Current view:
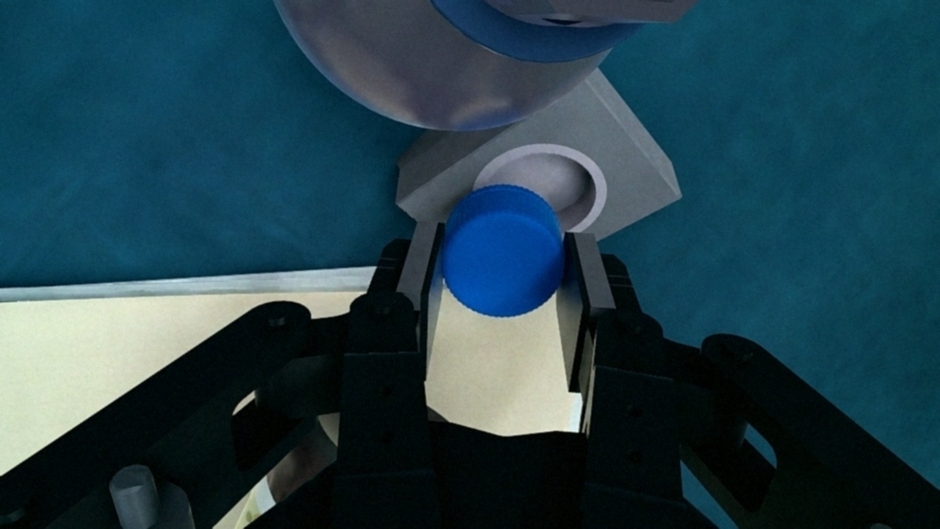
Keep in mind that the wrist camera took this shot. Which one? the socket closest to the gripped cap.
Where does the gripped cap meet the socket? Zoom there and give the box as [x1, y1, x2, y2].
[300, 40, 630, 370]
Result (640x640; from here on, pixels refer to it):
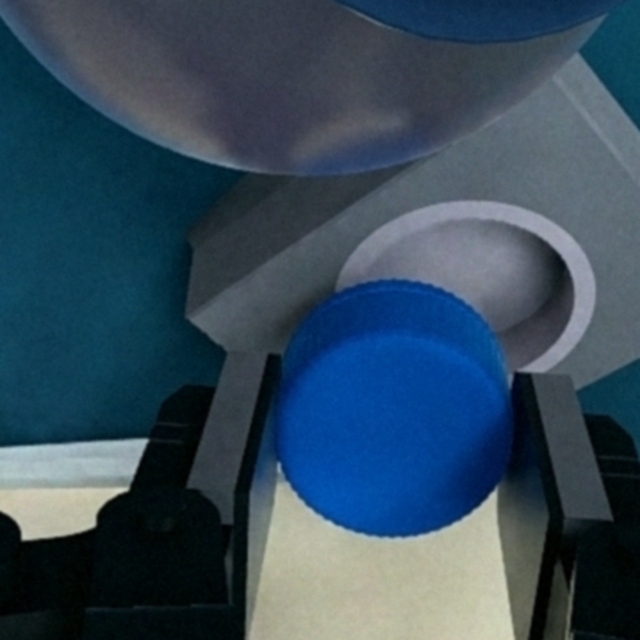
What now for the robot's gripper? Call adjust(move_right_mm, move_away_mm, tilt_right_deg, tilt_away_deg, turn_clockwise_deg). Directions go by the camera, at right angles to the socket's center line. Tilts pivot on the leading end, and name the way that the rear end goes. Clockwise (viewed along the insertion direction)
adjust(10.5, 0.4, 0, 18, 0)
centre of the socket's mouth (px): [463, 306]
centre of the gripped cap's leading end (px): [392, 382]
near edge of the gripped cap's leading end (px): [385, 277]
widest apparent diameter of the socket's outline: 222 px
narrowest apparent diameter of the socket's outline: 164 px
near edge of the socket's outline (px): [461, 218]
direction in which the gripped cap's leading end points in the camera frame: [0.04, -0.50, 0.87]
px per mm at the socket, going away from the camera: 5.2
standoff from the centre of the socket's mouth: 15 mm
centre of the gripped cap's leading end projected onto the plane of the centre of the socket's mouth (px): [391, 308]
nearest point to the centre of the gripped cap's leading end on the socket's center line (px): [469, 380]
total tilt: 17.9°
